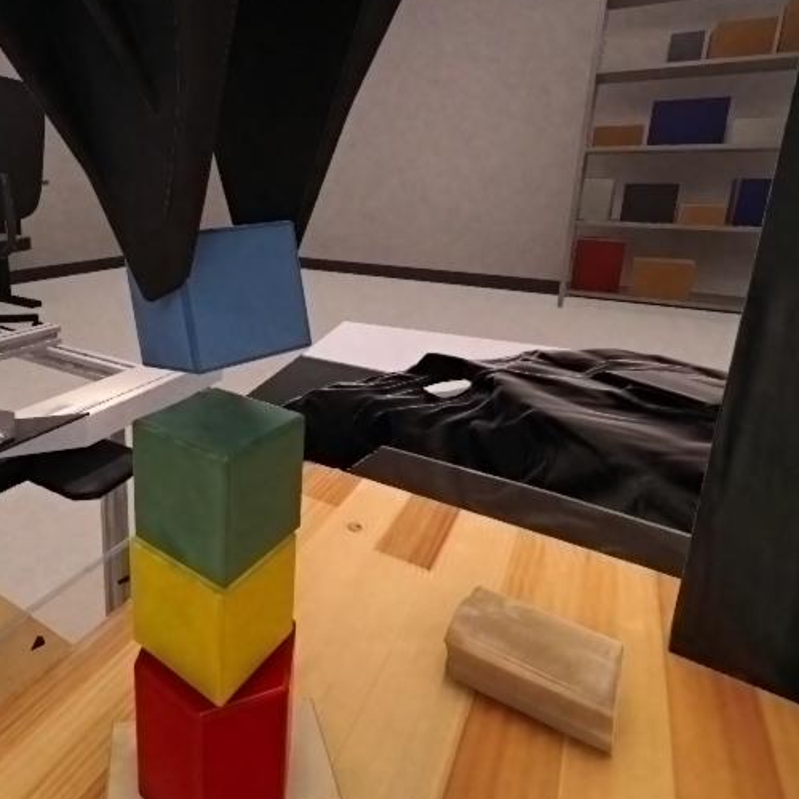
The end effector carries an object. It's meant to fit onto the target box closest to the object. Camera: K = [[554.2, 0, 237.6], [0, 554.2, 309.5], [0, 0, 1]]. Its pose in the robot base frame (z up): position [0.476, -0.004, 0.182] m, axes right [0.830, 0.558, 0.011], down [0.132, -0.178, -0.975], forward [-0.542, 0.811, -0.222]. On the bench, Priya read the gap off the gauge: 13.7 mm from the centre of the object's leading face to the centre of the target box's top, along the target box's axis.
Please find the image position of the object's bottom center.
[224, 357]

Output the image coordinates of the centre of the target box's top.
[220, 416]

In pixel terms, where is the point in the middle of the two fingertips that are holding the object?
[228, 283]

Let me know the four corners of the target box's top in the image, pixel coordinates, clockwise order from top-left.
[130, 419], [216, 385], [307, 413], [225, 459]

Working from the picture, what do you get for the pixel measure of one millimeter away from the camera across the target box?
1.8

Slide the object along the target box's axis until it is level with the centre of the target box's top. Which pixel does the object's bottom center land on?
[223, 414]

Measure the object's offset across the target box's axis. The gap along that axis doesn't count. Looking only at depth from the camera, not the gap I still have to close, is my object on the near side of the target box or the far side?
It's on the far side.

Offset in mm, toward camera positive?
-1 mm

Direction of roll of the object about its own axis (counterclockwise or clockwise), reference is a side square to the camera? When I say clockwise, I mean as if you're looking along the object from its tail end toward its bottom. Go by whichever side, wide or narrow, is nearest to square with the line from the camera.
counterclockwise

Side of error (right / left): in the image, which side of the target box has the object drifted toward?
Right

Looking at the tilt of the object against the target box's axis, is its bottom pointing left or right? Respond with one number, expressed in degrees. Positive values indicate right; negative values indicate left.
10

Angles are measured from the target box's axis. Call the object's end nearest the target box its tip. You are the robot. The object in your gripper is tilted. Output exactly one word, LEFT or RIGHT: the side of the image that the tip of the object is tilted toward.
RIGHT

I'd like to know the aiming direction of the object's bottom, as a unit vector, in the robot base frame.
[0.24, -0.04, -0.97]

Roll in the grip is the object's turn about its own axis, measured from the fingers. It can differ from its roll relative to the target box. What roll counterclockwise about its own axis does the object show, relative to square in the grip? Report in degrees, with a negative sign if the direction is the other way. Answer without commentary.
-15

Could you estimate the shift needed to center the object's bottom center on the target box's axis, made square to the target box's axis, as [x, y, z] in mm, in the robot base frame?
[0.2, -1.6, 0.0]

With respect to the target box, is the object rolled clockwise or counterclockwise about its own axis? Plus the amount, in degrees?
clockwise, 19 deg

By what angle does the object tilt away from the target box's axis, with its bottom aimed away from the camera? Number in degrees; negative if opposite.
-10

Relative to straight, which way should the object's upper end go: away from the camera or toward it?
Its upper end should go toward the camera.

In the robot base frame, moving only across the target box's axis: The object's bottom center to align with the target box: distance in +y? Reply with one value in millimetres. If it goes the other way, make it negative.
-2
